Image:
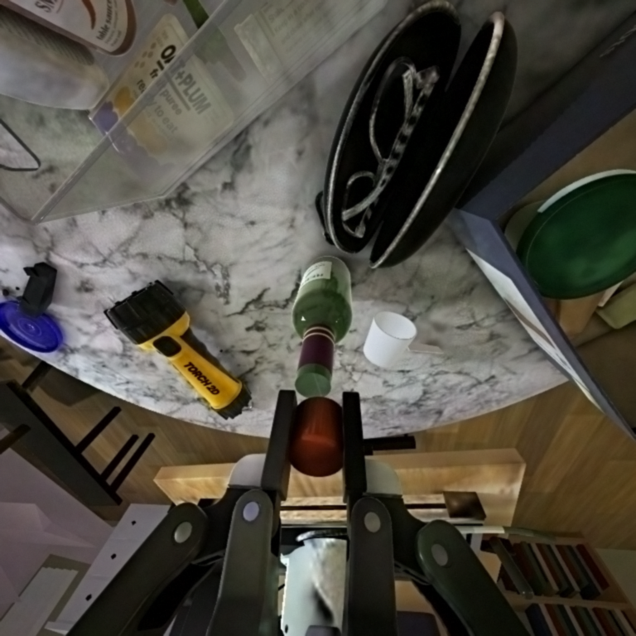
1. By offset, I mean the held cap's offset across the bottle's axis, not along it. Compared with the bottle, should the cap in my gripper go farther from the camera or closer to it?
It should go farther from the camera.

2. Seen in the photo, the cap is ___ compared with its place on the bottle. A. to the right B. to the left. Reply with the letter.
A

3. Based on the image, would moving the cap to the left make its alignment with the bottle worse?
No

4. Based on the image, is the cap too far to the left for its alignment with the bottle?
No

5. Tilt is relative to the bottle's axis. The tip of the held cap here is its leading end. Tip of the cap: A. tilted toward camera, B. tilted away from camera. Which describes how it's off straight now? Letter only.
B

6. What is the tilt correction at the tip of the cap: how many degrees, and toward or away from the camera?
8.5° toward the camera

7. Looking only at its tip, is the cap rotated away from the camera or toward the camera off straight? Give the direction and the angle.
Away from the camera, 8.5°
